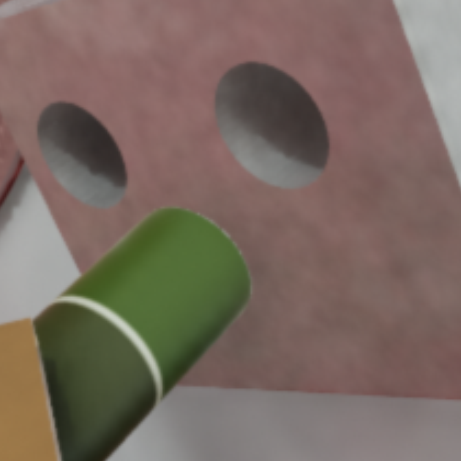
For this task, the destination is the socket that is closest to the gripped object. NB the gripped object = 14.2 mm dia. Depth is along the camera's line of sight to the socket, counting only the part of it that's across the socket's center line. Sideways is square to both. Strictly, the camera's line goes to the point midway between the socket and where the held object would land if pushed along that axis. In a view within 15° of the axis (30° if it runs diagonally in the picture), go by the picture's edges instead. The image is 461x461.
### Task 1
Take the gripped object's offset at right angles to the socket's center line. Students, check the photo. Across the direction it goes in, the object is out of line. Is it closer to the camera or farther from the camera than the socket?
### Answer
Closer
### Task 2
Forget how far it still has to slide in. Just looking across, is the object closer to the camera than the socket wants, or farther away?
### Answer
closer
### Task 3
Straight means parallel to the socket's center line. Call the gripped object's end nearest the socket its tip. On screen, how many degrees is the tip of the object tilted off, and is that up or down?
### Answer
4°, up
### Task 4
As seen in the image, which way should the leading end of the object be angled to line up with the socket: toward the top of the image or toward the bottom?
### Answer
bottom
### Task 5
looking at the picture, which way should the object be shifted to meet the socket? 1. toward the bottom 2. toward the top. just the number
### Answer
2
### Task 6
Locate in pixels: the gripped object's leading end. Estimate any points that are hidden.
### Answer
[205, 253]
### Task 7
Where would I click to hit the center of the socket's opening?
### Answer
[270, 126]
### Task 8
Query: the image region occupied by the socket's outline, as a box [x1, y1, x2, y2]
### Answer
[214, 62, 329, 188]
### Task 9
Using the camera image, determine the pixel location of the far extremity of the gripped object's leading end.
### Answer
[175, 275]
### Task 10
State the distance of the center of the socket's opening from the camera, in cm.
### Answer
14.6 cm
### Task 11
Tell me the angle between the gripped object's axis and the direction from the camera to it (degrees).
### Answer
52 deg
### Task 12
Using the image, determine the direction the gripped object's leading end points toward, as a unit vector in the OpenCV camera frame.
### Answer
[0.55, -0.57, 0.61]
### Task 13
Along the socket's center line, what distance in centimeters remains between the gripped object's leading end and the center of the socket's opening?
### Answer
2.08 cm
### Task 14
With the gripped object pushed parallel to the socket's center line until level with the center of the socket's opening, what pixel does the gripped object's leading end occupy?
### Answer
[314, 162]
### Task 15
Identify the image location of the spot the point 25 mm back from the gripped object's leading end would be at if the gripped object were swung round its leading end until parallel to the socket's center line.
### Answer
[41, 389]
